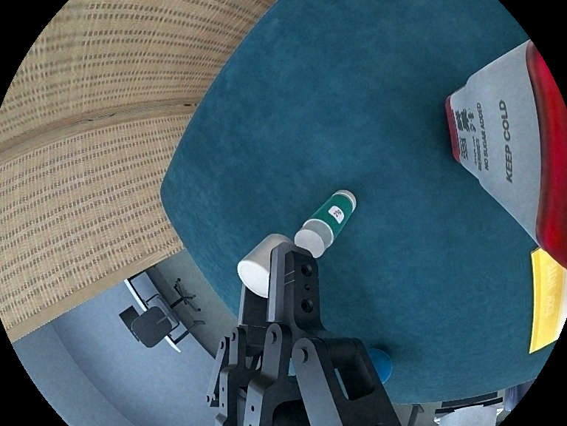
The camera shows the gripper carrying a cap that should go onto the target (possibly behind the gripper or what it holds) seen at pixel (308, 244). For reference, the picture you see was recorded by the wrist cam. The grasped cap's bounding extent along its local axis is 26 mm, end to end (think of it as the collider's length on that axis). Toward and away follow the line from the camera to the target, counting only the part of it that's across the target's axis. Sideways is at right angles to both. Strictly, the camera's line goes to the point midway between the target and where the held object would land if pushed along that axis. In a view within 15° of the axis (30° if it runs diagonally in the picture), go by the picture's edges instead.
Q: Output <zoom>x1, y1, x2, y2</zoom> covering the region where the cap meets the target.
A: <zoom>240, 200, 340, 300</zoom>
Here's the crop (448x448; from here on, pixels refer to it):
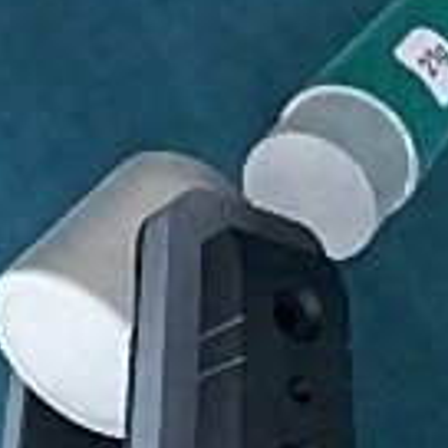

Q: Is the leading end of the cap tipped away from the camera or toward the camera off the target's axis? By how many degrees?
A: Toward, 2 degrees

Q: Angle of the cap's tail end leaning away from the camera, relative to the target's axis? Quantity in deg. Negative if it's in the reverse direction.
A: 2

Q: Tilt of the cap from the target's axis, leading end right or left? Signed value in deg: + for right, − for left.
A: -3

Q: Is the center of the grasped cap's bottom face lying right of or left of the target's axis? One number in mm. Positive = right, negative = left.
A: -9

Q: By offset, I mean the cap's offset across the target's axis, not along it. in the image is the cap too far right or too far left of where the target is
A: too far left

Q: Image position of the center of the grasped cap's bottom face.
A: (188, 233)

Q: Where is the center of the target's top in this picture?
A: (307, 199)

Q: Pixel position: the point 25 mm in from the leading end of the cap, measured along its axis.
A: (77, 356)

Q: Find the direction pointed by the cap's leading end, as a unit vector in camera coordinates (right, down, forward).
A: [0.50, -0.44, 0.75]

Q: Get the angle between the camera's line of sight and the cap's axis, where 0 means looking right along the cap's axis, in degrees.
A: 49 degrees

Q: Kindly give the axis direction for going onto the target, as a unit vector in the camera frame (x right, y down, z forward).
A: [0.53, -0.38, 0.76]

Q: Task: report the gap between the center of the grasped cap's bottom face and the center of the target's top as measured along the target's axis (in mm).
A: 21 mm

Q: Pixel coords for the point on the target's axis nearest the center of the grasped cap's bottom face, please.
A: (235, 281)

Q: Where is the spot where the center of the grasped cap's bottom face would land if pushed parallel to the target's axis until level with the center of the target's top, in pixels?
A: (266, 157)

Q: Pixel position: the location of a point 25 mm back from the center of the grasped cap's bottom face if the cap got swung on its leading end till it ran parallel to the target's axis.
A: (70, 345)

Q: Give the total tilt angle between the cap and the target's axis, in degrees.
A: 3 degrees
